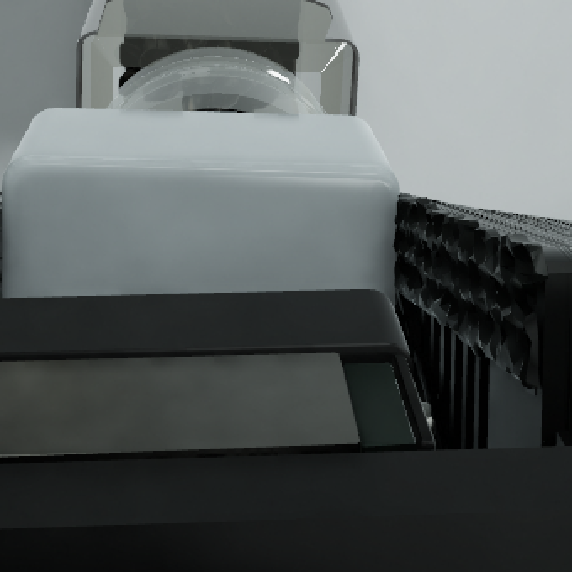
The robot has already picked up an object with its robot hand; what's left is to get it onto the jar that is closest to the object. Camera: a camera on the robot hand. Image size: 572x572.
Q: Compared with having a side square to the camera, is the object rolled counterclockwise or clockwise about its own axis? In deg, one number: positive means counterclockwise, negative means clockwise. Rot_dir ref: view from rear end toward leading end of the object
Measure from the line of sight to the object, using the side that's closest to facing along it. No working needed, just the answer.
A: -1
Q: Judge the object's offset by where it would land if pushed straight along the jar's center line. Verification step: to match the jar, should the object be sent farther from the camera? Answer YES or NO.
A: NO
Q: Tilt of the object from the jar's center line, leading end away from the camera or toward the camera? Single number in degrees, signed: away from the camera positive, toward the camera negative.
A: 8
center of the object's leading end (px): (197, 279)
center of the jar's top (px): (214, 220)
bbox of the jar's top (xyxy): [79, 94, 347, 340]
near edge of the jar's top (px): (215, 92)
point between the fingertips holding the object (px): (197, 232)
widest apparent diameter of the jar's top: 271 px
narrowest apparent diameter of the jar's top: 243 px
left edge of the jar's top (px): (77, 220)
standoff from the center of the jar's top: 17.3 mm
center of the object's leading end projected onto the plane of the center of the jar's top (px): (198, 224)
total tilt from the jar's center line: 8°
